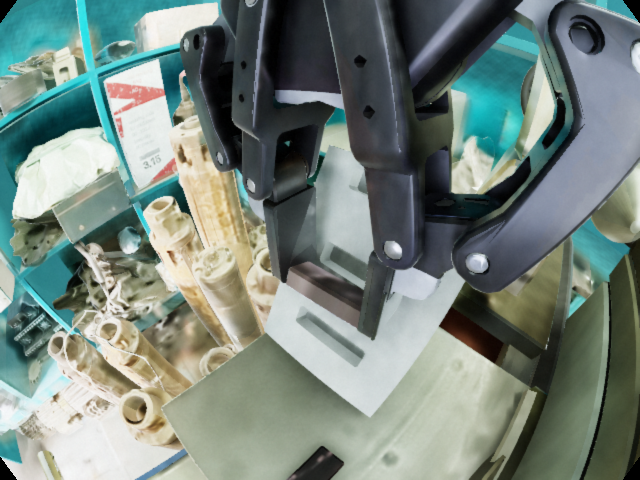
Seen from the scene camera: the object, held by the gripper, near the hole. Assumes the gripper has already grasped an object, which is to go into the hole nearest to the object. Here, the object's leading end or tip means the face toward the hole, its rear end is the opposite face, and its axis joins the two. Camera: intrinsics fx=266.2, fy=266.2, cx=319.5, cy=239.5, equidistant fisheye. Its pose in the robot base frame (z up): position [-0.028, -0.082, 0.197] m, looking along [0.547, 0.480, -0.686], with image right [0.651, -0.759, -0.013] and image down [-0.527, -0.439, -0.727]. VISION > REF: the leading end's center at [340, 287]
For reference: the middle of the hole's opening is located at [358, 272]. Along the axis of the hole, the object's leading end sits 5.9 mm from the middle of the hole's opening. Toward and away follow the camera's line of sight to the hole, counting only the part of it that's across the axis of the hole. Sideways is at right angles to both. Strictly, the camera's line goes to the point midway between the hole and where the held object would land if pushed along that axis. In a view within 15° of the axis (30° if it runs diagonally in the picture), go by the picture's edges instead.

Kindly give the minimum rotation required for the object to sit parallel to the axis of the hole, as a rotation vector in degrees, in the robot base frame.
[-1, 3, -1]
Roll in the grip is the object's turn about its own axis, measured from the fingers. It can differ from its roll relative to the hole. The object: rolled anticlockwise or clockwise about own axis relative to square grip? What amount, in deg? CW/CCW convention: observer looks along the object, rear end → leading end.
Anticlockwise, 1°
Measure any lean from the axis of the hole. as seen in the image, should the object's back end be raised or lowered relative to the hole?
it should be raised.
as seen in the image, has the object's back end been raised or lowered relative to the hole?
it's been lowered.
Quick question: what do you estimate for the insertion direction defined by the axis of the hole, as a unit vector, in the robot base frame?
[0.84, -0.02, -0.54]
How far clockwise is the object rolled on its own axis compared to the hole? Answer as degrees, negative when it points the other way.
-4
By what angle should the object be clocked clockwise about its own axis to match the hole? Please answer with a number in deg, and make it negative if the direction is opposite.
+4
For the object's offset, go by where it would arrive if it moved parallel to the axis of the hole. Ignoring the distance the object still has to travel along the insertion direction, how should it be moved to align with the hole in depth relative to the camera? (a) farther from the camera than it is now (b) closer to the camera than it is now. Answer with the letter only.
b
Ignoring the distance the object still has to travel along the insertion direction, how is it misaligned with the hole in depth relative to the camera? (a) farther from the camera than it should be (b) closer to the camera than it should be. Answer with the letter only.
a
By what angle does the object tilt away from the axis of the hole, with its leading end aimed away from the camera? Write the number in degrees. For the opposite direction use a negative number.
-2
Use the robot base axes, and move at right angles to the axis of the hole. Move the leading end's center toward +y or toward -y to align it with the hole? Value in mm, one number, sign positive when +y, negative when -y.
-2.4
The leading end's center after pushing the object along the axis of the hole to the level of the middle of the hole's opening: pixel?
[346, 285]
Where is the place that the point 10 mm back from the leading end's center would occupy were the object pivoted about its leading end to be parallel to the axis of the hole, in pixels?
[327, 292]
